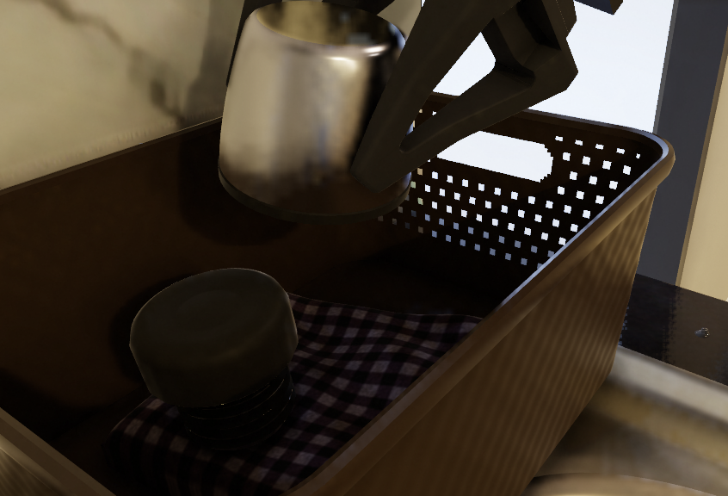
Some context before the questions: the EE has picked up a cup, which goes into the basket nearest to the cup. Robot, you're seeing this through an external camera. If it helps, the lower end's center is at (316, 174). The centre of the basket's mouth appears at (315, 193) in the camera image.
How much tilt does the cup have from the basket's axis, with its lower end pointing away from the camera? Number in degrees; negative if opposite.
+7
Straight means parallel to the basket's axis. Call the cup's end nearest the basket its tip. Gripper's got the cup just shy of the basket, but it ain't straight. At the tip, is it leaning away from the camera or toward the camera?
Away
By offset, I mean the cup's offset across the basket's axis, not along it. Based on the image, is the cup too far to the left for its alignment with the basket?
No
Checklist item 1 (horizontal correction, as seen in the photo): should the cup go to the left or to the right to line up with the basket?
Left
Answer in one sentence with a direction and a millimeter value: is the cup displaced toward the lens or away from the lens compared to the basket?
It is displaced 2.8 mm away from the lens.
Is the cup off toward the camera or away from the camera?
away from the camera
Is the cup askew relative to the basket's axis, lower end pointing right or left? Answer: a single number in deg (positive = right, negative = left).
-8
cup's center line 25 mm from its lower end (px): (322, 107)
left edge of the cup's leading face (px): (218, 168)
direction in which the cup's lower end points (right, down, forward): [-0.17, 0.81, 0.56]
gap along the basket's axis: 6.0 mm
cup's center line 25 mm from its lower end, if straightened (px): (310, 103)
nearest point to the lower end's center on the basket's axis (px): (314, 177)
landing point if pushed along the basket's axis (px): (318, 190)
